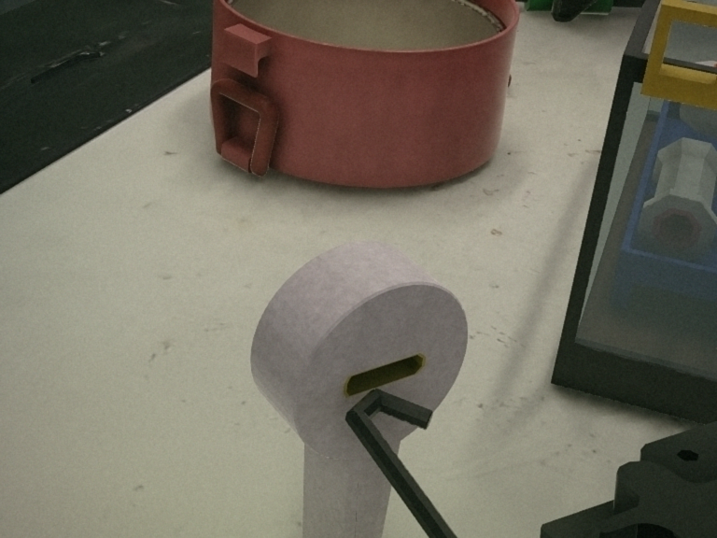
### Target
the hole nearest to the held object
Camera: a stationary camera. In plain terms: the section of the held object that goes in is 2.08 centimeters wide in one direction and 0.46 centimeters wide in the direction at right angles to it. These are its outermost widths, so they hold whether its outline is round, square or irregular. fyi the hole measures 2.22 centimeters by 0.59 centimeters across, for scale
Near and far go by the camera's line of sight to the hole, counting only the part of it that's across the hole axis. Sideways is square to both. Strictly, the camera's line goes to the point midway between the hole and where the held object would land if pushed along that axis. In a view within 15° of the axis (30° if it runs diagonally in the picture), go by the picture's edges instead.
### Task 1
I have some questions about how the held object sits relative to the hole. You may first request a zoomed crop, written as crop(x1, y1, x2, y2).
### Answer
crop(240, 218, 560, 538)
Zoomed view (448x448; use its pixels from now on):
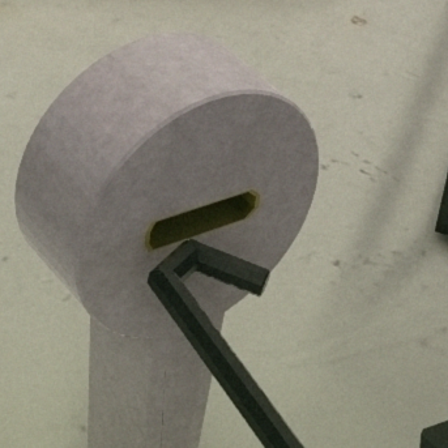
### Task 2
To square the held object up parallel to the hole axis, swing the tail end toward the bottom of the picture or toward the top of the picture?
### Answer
Up
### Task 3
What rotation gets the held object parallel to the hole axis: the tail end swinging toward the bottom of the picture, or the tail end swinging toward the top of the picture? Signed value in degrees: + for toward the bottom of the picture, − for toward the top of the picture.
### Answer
-6
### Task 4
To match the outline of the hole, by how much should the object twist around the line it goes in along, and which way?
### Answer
Anticlockwise, 6°.
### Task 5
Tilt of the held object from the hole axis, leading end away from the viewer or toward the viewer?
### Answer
Away
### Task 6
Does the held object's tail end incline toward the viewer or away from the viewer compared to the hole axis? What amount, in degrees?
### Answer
2° toward
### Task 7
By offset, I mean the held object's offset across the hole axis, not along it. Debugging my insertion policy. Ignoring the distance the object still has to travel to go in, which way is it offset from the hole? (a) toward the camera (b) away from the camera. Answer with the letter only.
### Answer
a
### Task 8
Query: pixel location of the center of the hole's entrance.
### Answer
[203, 219]
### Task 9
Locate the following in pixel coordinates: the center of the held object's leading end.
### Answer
[182, 245]
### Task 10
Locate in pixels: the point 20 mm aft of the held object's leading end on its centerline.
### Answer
[240, 322]
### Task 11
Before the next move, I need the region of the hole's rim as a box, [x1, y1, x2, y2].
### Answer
[149, 192, 255, 249]
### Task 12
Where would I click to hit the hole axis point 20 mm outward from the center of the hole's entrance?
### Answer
[272, 285]
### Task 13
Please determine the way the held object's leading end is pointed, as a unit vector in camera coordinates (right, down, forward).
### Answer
[-0.46, -0.54, 0.71]
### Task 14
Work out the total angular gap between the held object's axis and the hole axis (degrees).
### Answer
6
